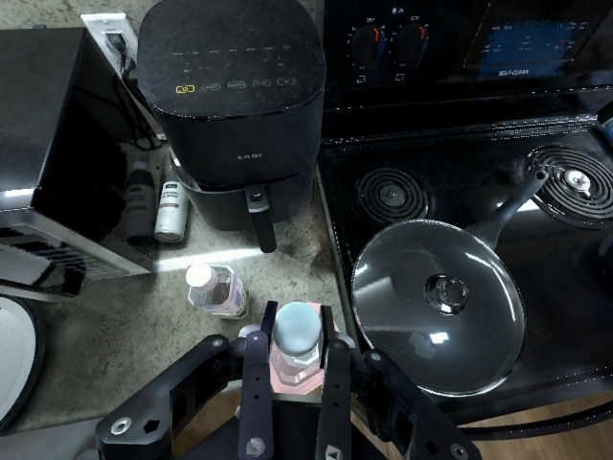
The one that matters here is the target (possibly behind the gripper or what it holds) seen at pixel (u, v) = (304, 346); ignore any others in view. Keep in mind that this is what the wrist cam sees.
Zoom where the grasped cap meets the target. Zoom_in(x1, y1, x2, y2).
zoom_in(240, 290, 340, 390)
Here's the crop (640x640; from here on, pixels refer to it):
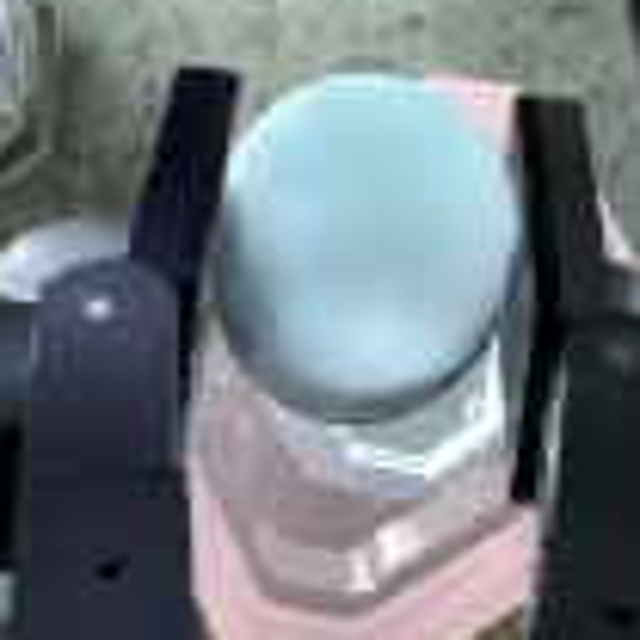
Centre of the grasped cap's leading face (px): [360, 264]
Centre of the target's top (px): [414, 358]
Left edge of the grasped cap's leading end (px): [210, 263]
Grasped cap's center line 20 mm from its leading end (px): [367, 236]
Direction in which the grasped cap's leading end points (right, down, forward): [-0.07, 0.48, 0.88]
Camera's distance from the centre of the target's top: 22.6 cm
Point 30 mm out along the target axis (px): [426, 357]

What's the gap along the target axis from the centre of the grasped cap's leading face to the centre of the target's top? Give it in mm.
Hard to tell when looking along the axis: about 30 to 54 mm. A side view would help.
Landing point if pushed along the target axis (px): [356, 279]

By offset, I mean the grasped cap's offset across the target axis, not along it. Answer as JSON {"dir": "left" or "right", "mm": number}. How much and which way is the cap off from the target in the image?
{"dir": "left", "mm": 7}

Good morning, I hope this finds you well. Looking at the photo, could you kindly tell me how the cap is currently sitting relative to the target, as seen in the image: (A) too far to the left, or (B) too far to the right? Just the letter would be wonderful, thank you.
A

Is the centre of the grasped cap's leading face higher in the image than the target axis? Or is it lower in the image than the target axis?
Higher

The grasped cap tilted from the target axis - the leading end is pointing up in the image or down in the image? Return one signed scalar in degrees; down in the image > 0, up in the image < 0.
4
